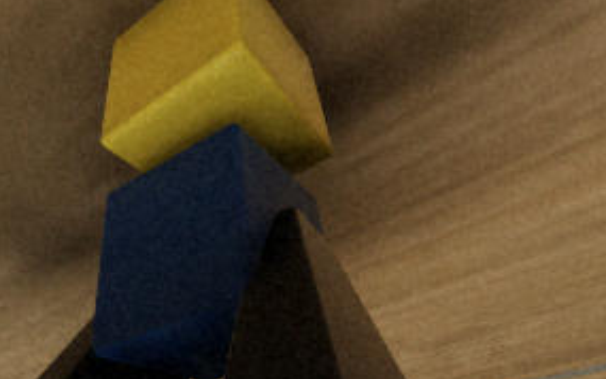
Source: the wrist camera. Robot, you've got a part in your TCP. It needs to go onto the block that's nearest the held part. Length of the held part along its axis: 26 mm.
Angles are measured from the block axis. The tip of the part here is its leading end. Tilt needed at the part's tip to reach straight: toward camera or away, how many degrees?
Away, 2.8°
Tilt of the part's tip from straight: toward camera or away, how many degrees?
Toward, 2.8°
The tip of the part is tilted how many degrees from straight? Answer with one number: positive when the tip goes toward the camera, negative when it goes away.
+2.8°
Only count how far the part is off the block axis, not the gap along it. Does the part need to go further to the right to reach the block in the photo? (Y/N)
Y
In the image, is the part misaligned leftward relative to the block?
Yes
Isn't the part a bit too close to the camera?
No
